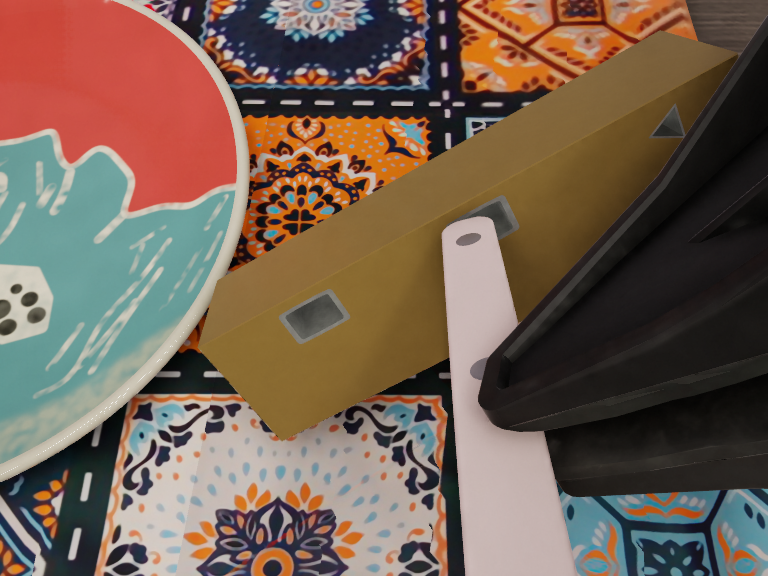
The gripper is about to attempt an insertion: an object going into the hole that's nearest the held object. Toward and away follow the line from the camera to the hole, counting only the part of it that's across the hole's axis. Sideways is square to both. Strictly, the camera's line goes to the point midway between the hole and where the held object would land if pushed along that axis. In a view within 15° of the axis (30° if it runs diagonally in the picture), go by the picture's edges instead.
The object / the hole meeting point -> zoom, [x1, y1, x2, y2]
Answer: [410, 200, 550, 340]
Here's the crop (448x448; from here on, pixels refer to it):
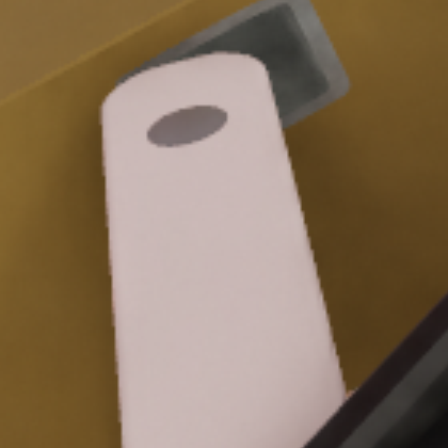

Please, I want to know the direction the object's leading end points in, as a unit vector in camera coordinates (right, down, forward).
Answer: [0.05, -0.50, 0.87]

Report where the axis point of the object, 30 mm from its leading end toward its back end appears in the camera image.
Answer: [222, 318]

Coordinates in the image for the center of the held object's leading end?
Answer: [189, 104]

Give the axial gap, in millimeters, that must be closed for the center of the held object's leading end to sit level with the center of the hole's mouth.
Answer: 1.8 mm

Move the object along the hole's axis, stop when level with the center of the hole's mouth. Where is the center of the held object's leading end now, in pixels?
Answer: [184, 94]

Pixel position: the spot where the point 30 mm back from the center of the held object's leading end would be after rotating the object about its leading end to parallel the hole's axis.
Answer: [292, 312]

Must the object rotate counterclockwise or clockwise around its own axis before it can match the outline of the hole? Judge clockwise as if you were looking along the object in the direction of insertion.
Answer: counterclockwise
